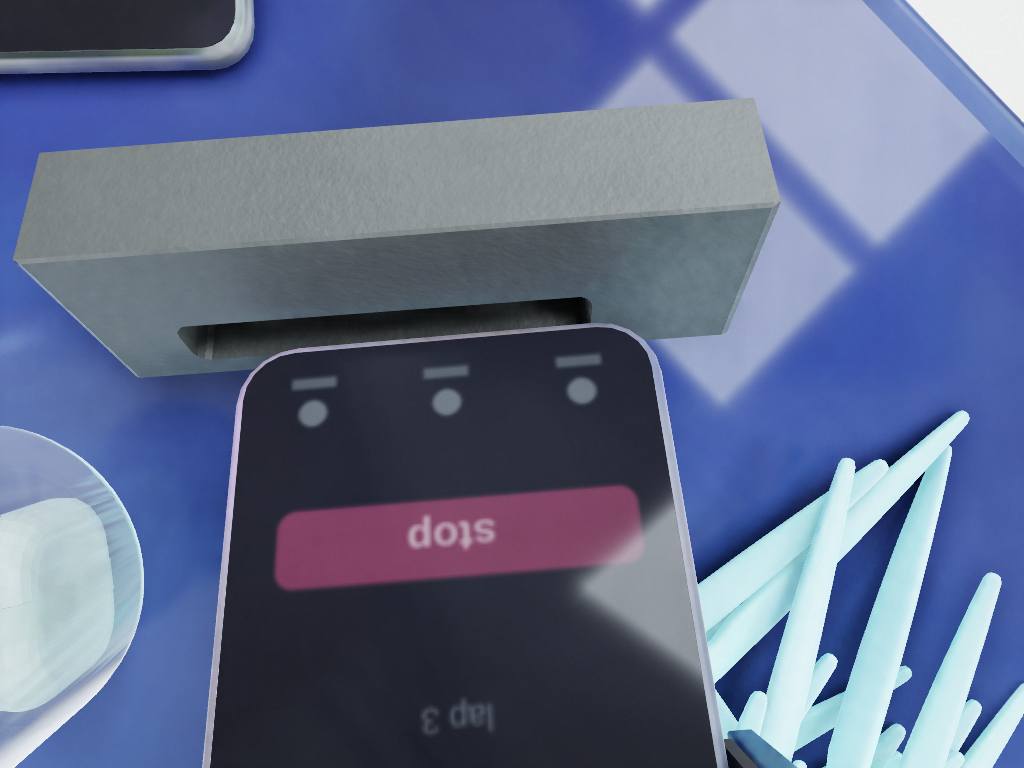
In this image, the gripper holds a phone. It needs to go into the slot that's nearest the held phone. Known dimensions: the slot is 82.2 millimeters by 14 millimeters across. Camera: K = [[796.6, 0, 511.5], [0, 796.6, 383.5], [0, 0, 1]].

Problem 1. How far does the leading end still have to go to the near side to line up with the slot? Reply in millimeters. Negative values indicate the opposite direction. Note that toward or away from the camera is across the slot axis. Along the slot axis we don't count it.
-7

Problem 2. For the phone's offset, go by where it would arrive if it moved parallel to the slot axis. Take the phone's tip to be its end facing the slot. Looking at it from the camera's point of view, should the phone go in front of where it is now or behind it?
behind

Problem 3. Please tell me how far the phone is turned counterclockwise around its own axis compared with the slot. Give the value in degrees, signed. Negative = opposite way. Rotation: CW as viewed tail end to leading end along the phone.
1

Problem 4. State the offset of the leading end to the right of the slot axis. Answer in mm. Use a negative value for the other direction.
12

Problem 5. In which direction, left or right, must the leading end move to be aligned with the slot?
left

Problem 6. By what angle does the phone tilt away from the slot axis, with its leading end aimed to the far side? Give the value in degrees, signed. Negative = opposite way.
1

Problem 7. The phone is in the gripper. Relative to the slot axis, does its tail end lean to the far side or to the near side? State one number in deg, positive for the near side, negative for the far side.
1
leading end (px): [447, 343]
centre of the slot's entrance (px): [388, 329]
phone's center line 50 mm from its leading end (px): [457, 609]
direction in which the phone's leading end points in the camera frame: [-0.07, -0.89, 0.44]
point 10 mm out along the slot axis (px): [387, 373]
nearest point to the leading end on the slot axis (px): [387, 361]
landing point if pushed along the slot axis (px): [446, 310]
